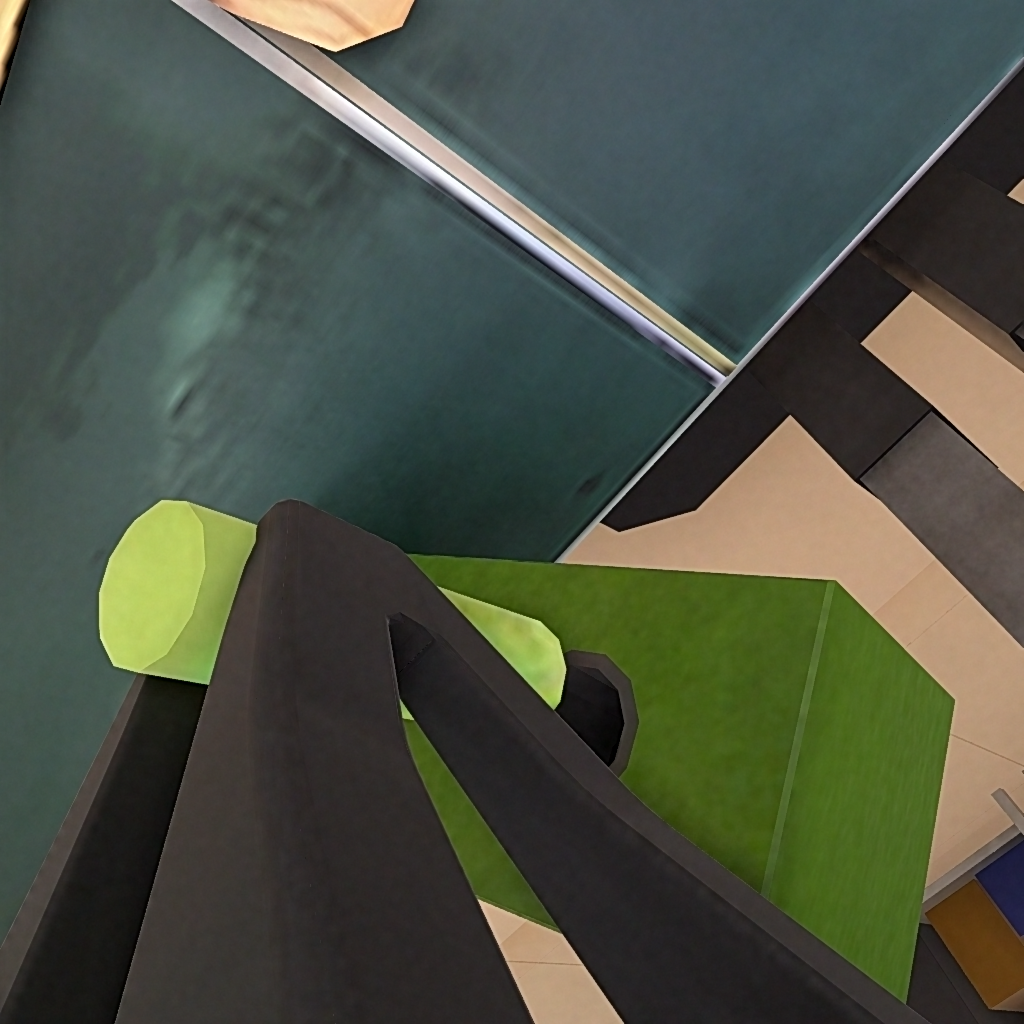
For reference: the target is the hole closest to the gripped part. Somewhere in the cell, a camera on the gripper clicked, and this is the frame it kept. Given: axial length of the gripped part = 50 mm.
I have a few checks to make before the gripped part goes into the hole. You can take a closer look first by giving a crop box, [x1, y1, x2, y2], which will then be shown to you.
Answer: [400, 500, 760, 860]
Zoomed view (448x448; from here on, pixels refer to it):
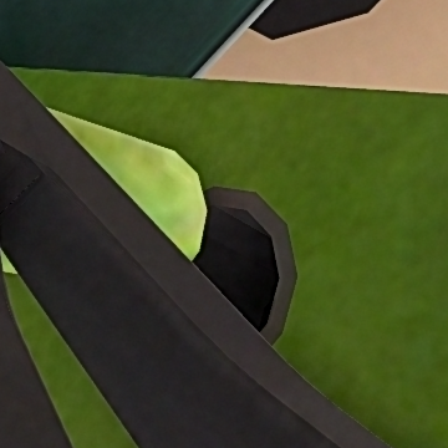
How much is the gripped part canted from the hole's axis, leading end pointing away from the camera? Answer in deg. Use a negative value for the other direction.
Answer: 6
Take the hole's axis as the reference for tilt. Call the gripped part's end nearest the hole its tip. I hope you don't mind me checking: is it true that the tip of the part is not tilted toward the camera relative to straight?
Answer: Yes
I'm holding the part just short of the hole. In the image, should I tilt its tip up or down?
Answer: Down
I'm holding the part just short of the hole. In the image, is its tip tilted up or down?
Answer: Up
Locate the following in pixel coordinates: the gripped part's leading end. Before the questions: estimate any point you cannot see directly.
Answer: [151, 221]
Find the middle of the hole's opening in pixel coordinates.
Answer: [206, 286]
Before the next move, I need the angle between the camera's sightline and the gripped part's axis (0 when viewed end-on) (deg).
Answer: 38
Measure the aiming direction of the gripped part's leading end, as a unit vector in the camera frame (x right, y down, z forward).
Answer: [0.60, 0.28, 0.75]
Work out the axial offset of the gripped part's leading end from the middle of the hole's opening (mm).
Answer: 11
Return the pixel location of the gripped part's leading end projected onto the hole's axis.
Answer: [138, 253]
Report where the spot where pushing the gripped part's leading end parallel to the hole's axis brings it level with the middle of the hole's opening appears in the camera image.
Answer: [218, 256]
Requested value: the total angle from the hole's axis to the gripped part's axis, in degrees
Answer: 10
